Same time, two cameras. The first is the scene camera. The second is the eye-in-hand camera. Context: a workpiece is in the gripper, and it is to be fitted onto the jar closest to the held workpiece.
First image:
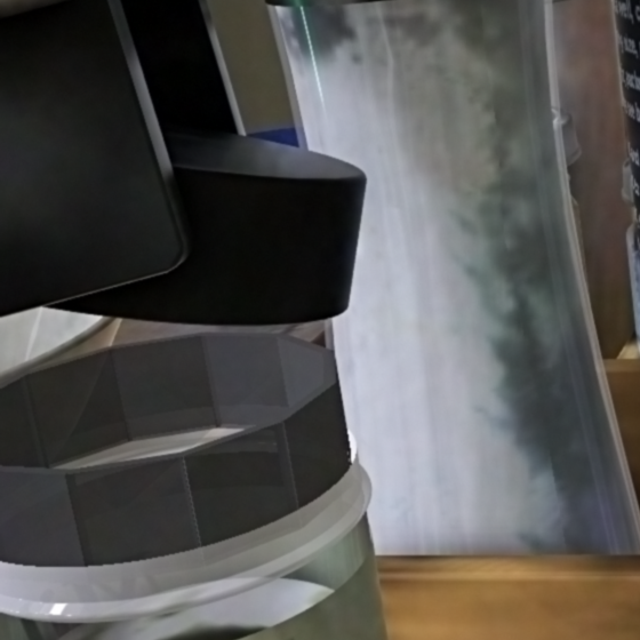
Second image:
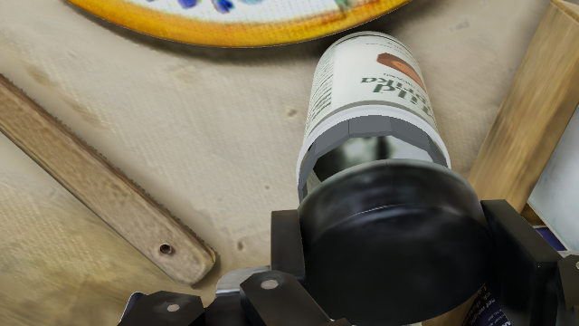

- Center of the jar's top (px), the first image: (142, 395)
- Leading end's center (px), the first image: (122, 274)
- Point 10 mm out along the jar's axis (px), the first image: (125, 312)
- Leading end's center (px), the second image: (385, 226)
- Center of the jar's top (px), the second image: (374, 201)
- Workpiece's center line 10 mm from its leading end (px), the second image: (391, 255)
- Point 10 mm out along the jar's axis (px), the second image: (375, 219)
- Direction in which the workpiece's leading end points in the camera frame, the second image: [-0.05, -0.68, 0.73]
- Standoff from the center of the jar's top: 13.8 mm
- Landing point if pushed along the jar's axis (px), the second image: (382, 201)
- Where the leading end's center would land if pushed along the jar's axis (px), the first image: (145, 388)
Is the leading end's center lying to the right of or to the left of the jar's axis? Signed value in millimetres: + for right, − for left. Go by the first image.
0.5
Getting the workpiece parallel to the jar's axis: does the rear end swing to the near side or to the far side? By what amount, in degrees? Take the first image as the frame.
3.5 deg to the near side
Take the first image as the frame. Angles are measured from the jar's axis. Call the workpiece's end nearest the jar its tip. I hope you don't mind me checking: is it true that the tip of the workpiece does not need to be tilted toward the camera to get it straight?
Yes
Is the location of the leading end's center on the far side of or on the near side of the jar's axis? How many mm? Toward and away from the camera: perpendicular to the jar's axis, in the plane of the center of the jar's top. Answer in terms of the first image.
2.4 mm to the far side
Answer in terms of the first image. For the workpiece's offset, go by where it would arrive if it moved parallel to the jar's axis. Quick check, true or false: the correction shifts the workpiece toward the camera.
True
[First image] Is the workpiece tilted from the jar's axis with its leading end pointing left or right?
Left
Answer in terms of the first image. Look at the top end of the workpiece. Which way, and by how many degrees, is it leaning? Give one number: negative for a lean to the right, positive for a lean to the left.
-17.6°
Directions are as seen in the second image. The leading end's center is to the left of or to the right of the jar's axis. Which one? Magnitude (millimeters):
2.4 mm right
